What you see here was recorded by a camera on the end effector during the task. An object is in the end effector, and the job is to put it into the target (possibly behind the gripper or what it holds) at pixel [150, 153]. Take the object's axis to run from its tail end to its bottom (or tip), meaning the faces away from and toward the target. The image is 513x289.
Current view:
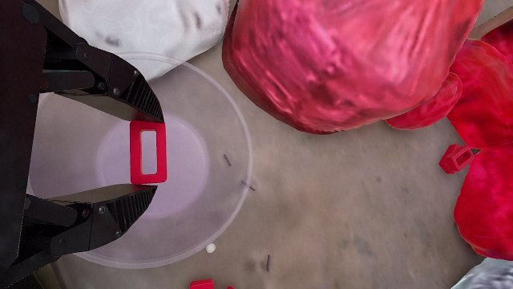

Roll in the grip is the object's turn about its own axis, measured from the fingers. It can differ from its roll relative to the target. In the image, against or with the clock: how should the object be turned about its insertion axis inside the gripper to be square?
with the clock
